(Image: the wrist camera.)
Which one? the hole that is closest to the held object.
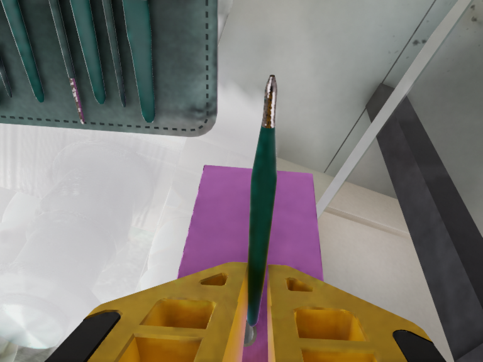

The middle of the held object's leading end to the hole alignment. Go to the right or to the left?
left
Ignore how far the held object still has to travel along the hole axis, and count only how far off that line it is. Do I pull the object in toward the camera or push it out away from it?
Push it out away from the camera, 2.1 mm.
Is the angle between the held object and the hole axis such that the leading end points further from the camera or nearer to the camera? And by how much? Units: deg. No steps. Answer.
2° further
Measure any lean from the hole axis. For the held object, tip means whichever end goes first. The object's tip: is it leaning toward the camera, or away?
away
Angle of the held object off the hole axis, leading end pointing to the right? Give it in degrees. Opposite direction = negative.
+1
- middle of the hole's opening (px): x=238, y=331
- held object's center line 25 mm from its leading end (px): x=256, y=268
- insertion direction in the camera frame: [-0.04, 0.77, 0.63]
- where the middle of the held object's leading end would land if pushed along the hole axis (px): x=250, y=339
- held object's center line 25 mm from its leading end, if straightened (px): x=258, y=266
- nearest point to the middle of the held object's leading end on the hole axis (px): x=239, y=316
